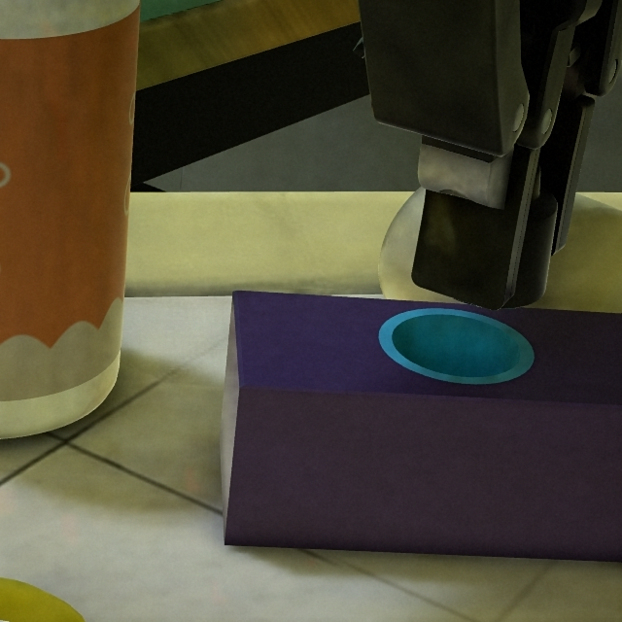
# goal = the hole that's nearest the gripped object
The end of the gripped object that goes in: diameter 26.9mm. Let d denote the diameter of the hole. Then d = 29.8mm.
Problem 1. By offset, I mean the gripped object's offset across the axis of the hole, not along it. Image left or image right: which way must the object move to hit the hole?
Image left
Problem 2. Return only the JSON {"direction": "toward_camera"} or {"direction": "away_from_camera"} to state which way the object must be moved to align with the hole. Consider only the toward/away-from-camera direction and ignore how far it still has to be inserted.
{"direction": "away_from_camera"}
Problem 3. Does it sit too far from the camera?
No.
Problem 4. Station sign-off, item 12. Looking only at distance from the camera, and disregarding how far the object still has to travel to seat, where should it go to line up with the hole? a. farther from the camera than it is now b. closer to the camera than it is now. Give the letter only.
a
